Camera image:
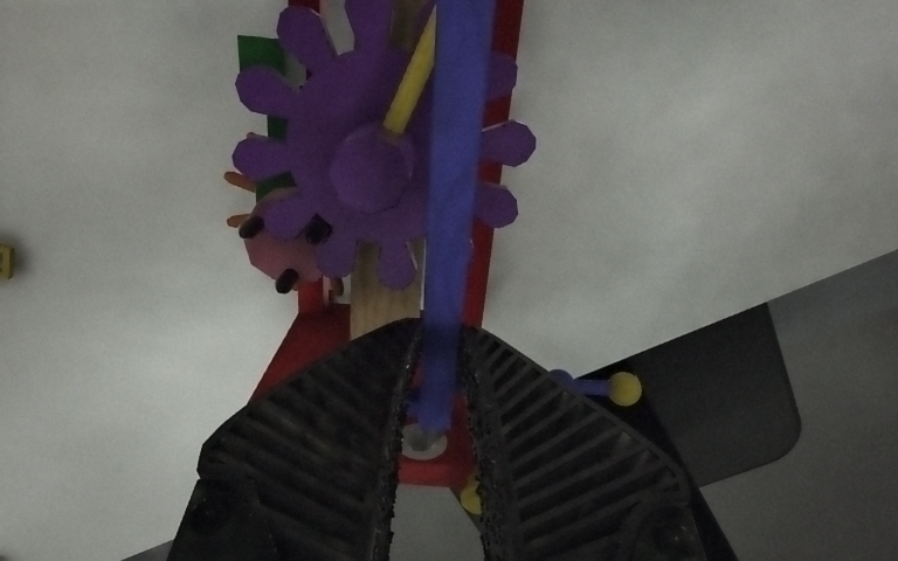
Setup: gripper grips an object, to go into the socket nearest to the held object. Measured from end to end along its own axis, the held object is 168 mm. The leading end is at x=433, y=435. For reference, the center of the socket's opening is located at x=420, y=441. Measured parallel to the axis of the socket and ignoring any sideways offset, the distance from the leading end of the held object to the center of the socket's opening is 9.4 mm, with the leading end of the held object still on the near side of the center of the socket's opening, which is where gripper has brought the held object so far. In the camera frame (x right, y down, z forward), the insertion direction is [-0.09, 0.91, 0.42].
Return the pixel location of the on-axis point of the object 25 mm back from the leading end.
x=438, y=371
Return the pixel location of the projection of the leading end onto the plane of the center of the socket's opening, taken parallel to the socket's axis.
x=430, y=462
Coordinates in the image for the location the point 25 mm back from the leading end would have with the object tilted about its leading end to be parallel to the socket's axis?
x=441, y=355
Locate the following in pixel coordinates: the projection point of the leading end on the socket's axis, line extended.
x=423, y=415
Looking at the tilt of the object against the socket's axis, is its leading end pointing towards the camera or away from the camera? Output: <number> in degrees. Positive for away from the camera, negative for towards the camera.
14
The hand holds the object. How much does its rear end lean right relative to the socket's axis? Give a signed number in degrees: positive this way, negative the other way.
-1
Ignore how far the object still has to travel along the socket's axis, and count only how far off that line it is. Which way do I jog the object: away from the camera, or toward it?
away
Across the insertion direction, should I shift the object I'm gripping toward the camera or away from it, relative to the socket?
I should shift it away from the camera.
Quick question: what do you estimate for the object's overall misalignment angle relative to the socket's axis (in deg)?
14
